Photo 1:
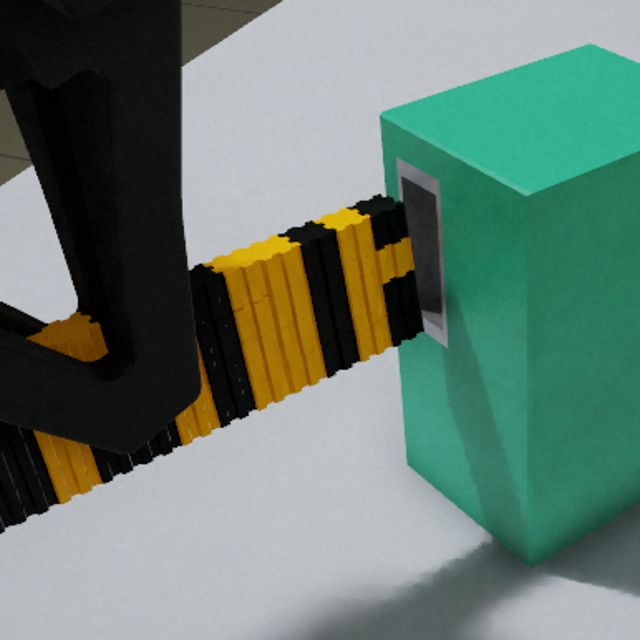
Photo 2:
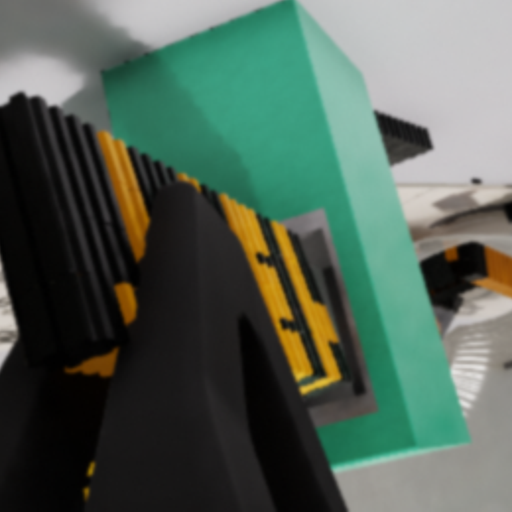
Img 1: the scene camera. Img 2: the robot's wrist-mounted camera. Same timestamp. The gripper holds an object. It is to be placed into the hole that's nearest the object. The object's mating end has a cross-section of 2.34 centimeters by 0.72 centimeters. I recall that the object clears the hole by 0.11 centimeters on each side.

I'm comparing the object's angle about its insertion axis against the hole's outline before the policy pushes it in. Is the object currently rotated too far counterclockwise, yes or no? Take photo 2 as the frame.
Yes.
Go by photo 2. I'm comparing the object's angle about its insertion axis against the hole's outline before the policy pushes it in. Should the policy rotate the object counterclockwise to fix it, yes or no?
No.
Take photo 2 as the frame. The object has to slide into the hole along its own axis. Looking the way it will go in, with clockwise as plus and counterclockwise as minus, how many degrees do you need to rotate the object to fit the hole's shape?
+7°
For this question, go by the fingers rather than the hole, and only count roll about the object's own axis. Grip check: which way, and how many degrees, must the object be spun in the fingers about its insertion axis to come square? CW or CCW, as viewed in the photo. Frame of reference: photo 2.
CW 7°
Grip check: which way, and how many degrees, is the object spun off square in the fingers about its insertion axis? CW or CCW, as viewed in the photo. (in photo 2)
CCW 7°
